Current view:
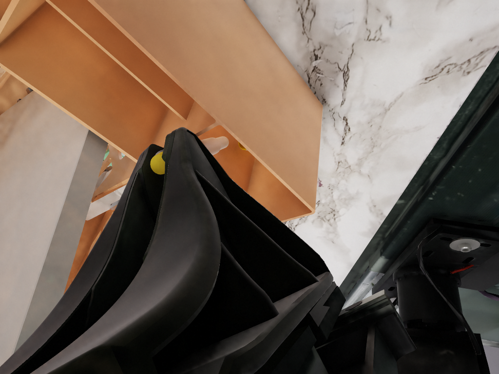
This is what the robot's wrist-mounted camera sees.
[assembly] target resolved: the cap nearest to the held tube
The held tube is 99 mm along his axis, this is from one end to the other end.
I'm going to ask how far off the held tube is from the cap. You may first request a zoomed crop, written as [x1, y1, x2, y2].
[180, 70, 290, 180]
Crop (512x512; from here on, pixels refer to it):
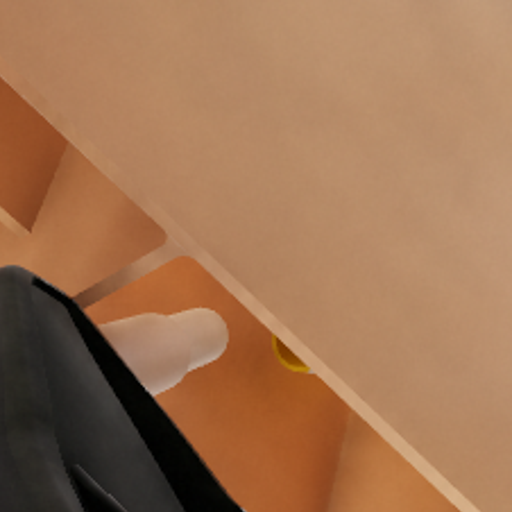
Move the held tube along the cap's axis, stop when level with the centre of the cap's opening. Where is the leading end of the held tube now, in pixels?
(281,336)
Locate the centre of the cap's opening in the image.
(300,339)
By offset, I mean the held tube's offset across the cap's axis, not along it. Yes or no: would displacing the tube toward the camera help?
Yes
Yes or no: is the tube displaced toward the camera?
No
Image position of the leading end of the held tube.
(201,335)
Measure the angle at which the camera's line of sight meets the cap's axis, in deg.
25.4°
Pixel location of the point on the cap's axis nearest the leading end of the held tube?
(222,339)
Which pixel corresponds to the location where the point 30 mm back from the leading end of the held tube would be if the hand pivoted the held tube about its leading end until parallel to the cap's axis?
(80,334)
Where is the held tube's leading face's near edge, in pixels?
(228,334)
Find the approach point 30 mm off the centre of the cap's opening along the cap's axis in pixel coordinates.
(204,339)
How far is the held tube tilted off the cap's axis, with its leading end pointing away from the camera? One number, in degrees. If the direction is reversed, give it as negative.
+15.8
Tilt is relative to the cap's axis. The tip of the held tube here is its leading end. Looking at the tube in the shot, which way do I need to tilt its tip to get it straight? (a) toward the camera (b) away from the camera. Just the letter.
a
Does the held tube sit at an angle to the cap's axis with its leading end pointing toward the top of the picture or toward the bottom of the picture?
Up
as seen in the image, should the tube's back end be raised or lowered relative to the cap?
it should be raised.
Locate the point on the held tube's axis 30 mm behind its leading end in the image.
(144,355)
